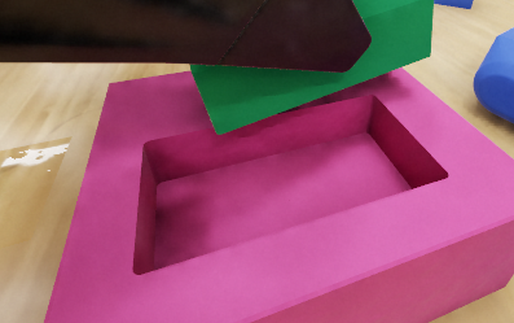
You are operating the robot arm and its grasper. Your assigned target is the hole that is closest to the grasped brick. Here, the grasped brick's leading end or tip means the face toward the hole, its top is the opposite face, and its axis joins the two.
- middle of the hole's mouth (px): (289, 158)
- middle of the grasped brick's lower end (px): (311, 67)
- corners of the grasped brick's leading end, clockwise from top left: (203, 77), (373, 21), (433, 56), (216, 136)
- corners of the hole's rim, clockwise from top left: (143, 142), (373, 94), (451, 176), (131, 277)
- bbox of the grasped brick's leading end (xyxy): [203, 21, 433, 136]
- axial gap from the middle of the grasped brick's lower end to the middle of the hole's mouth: 7.4 mm
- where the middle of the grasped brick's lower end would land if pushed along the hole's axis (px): (310, 87)
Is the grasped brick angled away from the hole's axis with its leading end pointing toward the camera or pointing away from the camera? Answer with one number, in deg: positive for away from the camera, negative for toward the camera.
1
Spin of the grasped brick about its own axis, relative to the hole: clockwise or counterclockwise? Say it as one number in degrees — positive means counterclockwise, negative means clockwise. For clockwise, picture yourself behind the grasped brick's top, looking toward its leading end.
1
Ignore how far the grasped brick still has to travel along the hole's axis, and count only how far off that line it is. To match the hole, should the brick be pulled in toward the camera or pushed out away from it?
Pulled in
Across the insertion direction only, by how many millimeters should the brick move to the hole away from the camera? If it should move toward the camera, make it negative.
-30.7 mm
